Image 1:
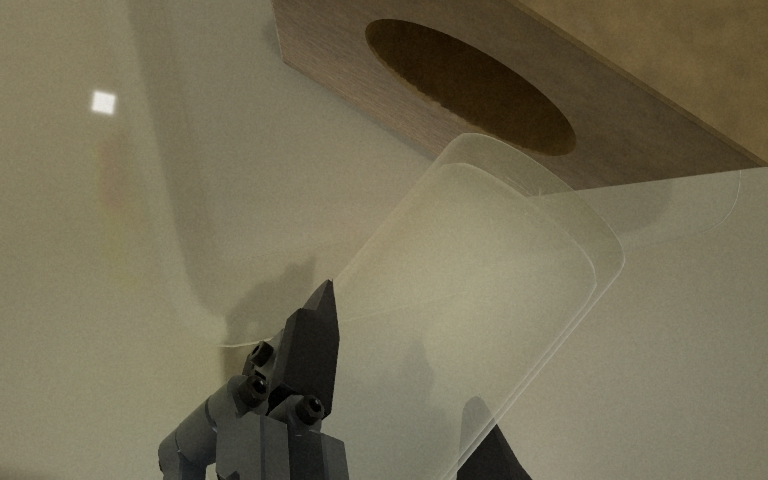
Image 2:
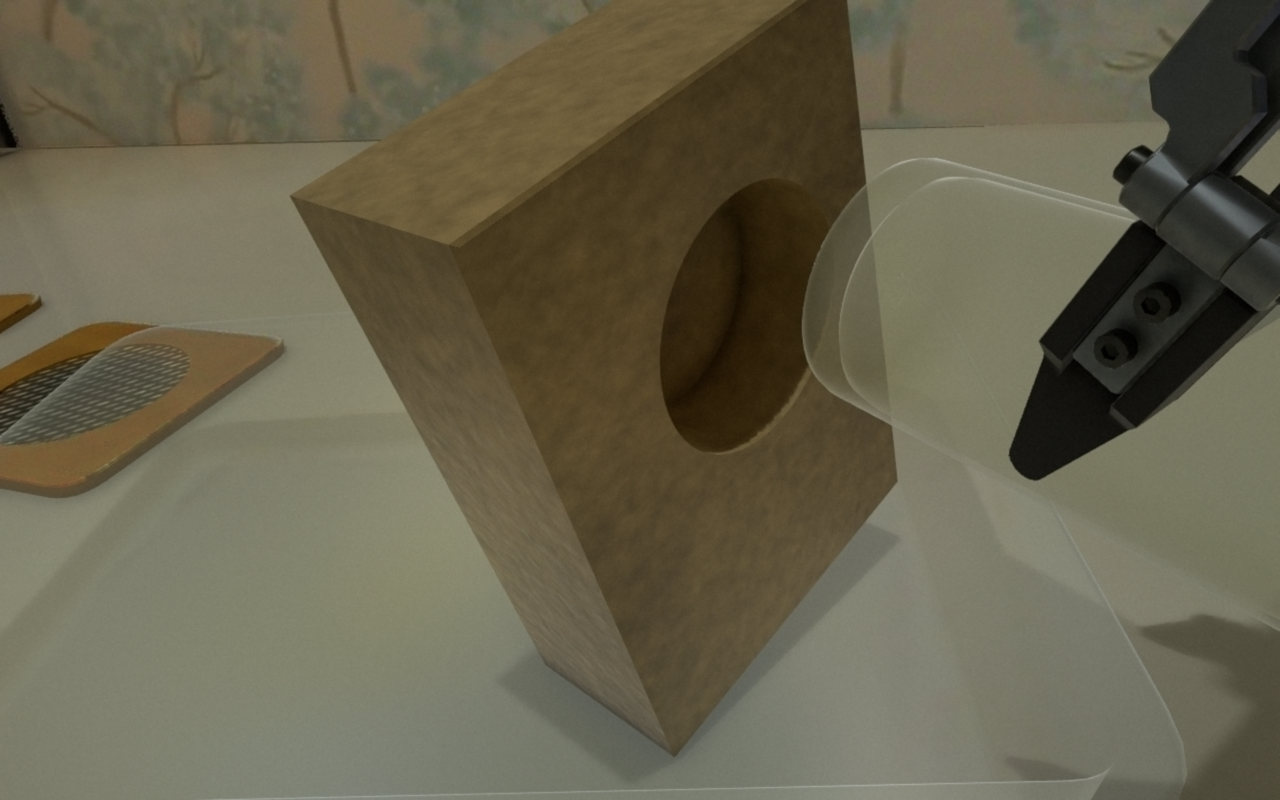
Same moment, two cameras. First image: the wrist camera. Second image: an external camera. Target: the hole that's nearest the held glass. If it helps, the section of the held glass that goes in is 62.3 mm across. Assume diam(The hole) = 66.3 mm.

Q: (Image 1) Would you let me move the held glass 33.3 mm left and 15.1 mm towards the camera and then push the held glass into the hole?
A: Not yet. Tilt the held glass's rear end 9.8° right, pivoting on its leading end. Then make that move, and push it straight in.
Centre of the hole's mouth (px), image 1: (467, 93)
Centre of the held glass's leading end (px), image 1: (541, 195)
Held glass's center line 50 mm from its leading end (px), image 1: (434, 324)
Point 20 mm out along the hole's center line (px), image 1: (431, 154)
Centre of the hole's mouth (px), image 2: (755, 321)
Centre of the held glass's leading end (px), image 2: (882, 278)
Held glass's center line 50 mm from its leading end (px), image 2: (1065, 351)
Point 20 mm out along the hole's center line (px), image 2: (827, 342)
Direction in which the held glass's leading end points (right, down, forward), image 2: [-0.61, -0.40, 0.69]
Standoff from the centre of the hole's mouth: 11.8 mm
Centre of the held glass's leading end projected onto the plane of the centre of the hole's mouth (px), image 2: (841, 269)
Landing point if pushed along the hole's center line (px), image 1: (561, 161)
